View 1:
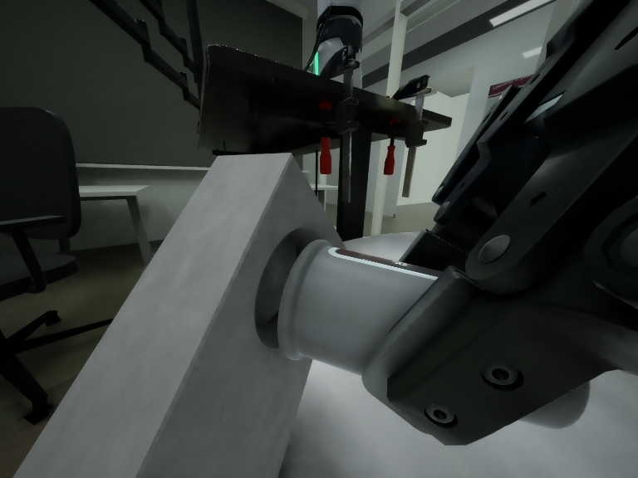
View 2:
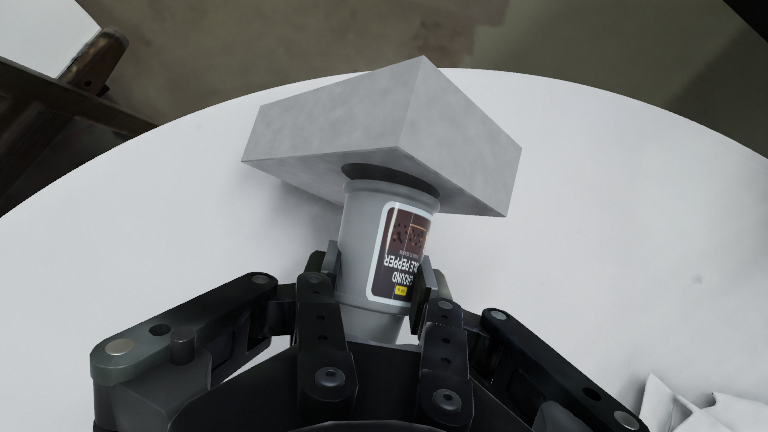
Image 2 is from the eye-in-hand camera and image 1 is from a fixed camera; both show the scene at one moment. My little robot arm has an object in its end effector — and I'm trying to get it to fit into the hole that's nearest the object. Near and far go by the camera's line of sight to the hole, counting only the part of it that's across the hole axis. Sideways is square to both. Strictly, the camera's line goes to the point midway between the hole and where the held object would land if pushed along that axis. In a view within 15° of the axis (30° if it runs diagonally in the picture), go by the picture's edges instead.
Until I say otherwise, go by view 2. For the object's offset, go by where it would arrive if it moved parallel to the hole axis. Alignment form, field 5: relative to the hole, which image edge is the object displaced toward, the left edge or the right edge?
Right edge
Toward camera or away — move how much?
4.4 mm toward the camera.
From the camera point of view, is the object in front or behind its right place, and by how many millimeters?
Behind, 4.4 mm
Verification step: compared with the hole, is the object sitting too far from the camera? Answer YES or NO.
YES
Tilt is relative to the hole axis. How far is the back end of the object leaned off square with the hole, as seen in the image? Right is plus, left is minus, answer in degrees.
3°
